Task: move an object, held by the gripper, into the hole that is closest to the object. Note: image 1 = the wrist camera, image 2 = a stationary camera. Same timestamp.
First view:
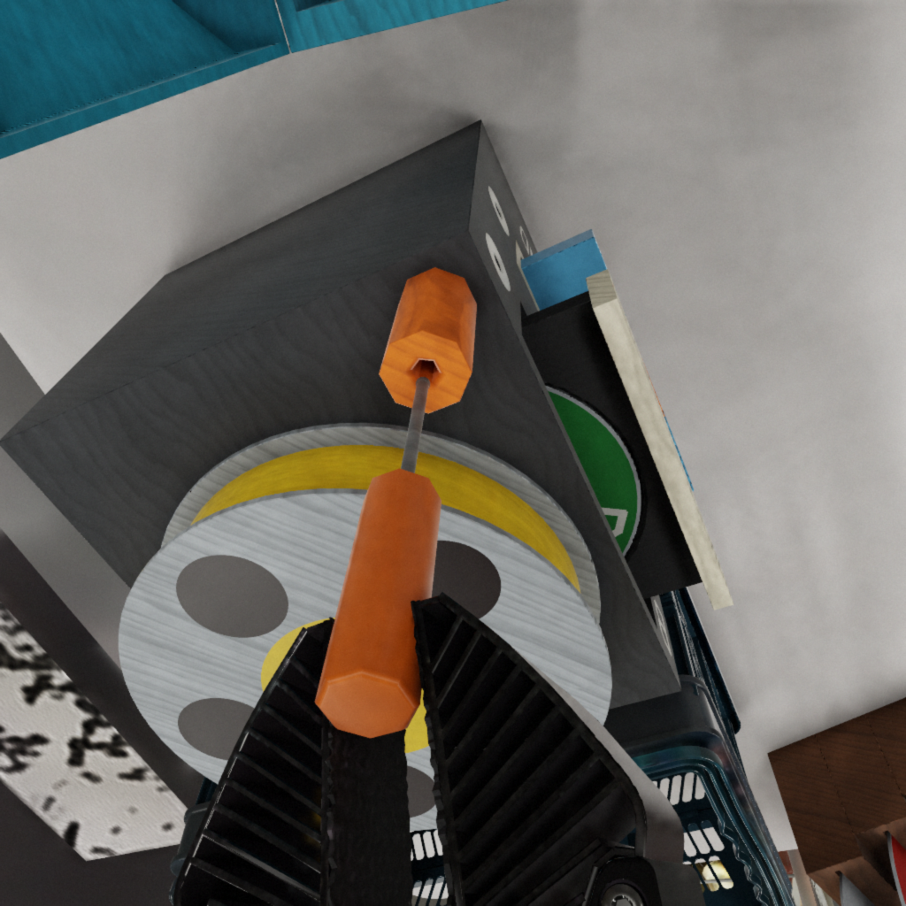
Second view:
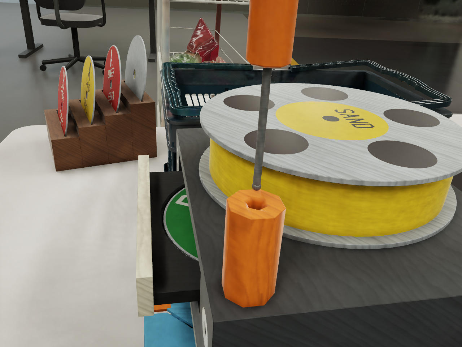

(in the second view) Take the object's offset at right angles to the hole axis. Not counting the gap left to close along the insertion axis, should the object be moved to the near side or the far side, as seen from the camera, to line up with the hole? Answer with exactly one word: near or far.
far

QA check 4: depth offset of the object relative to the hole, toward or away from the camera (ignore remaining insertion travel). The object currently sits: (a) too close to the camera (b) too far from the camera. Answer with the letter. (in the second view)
a
